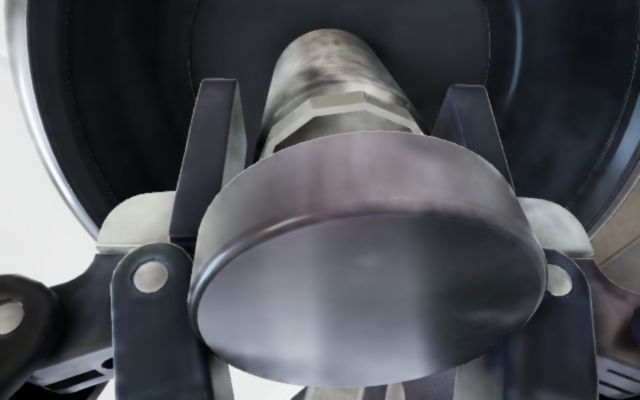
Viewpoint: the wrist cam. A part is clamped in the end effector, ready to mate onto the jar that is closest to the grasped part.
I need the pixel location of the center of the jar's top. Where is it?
[348, 196]

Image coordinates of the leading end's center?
[357, 253]

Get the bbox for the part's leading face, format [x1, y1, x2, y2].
[197, 129, 518, 328]

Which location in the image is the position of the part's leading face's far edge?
[371, 325]

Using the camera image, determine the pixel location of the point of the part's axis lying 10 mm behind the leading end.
[366, 316]

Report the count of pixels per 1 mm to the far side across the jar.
4.3

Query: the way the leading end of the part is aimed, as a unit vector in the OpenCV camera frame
[-0.06, -0.73, 0.68]

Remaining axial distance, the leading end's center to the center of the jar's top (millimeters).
27 mm

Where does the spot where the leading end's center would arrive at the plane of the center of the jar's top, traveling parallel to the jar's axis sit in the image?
[343, 171]

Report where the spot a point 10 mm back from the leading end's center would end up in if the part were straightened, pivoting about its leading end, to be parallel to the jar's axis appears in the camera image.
[365, 300]

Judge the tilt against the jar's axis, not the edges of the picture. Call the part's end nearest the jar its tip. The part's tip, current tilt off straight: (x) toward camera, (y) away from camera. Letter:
x

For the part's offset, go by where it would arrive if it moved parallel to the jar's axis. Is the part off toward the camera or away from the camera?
toward the camera

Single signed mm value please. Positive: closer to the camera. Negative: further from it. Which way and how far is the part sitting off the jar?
6
